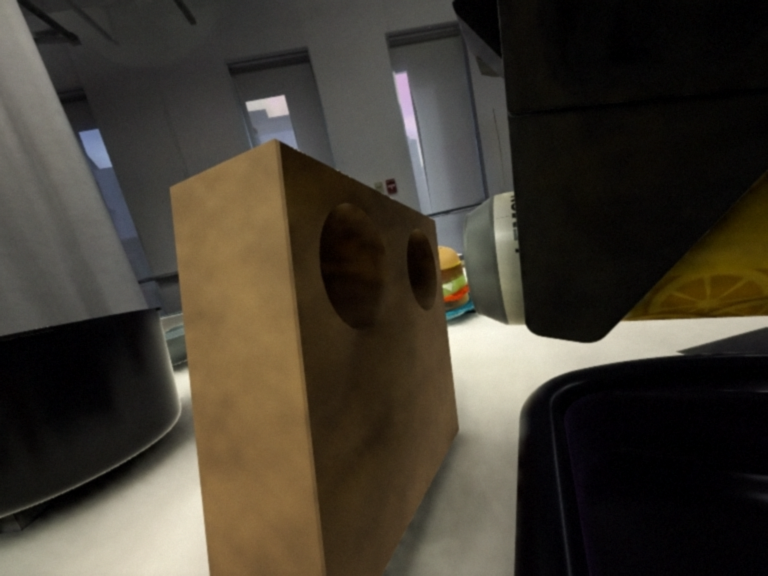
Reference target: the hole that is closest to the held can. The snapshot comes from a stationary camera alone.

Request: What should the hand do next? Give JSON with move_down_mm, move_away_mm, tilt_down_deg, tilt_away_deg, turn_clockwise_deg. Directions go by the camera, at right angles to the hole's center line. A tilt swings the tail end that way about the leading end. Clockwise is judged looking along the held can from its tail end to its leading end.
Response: {"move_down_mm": -3.6, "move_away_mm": -1.3, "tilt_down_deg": 0, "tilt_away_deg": -1, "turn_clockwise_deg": 0}
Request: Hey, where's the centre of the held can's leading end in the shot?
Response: (474, 264)
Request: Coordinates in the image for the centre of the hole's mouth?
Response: (360, 267)
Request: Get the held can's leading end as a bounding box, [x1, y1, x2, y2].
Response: [461, 212, 484, 316]
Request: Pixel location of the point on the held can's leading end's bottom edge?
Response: (481, 315)
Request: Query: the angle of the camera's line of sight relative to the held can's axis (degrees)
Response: 80°
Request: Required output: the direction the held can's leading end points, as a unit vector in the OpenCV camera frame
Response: [-0.89, 0.10, 0.45]
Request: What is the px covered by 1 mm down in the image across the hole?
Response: 3.7
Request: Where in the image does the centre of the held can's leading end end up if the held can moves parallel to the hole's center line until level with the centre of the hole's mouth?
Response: (364, 279)
